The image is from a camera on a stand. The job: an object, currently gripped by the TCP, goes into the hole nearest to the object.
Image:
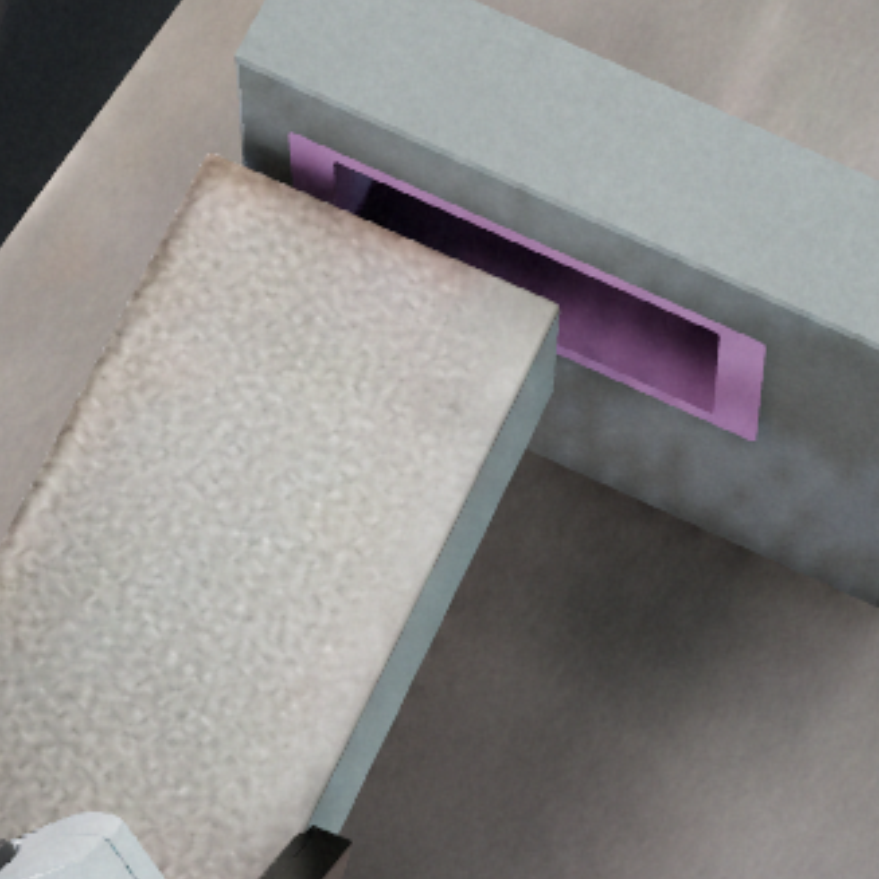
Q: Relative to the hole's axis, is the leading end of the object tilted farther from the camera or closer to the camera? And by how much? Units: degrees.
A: Farther, 5.7°
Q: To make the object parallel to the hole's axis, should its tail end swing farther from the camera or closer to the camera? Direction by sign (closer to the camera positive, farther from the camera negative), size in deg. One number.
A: -5.7
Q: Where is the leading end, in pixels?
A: (383, 270)
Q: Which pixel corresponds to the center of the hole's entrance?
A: (525, 289)
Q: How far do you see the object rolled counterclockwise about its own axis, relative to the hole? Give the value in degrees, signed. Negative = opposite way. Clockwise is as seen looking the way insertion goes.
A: 0.7
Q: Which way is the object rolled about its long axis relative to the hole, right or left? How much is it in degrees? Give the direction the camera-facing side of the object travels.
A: Left, 0.7°
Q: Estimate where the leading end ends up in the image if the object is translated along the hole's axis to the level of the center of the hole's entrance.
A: (400, 238)
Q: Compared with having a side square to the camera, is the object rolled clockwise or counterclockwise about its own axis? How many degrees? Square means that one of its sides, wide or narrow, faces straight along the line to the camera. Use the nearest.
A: Counterclockwise, 11.7°
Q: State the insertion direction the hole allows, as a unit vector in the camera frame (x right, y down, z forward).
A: [0.41, -0.83, 0.38]
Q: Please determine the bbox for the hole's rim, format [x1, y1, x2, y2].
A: [333, 160, 721, 414]
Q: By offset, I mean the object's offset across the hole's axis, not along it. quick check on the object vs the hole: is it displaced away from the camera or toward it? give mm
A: away from the camera, 5.5 mm
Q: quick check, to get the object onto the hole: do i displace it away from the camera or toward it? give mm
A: toward the camera, 5.5 mm
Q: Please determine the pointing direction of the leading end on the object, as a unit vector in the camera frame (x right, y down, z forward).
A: [0.39, -0.79, 0.47]
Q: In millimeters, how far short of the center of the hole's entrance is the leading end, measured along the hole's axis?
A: 5.4 mm
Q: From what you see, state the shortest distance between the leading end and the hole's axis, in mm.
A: 19.7 mm
